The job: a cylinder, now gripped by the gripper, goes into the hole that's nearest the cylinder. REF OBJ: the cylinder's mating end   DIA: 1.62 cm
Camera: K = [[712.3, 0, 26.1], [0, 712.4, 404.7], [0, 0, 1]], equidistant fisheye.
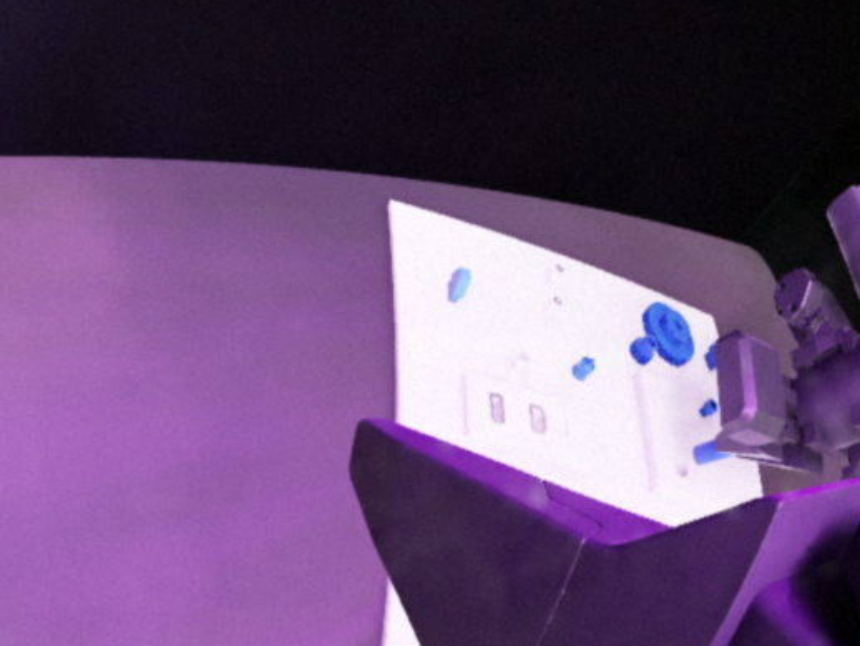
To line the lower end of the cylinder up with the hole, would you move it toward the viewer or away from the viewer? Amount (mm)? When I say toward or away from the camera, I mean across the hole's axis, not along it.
Hard to tell from this view: somewhere between 6.0 mm toward and 4.0 mm away. I'd look again from closer, or from another side.
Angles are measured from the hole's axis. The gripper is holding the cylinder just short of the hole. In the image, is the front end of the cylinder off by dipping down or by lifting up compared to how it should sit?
up
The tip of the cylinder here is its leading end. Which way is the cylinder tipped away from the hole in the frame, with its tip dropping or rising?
rising
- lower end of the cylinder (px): (698, 455)
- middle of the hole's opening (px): (681, 466)
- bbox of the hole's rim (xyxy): [674, 456, 687, 476]
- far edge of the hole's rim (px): (686, 463)
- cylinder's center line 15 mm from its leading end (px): (711, 451)
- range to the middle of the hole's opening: 63.2 cm
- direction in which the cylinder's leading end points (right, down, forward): [0.07, 0.24, 0.97]
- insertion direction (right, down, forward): [0.03, 0.46, 0.89]
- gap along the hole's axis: 22.5 mm
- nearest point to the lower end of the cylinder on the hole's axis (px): (699, 454)
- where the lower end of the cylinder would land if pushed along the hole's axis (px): (680, 467)
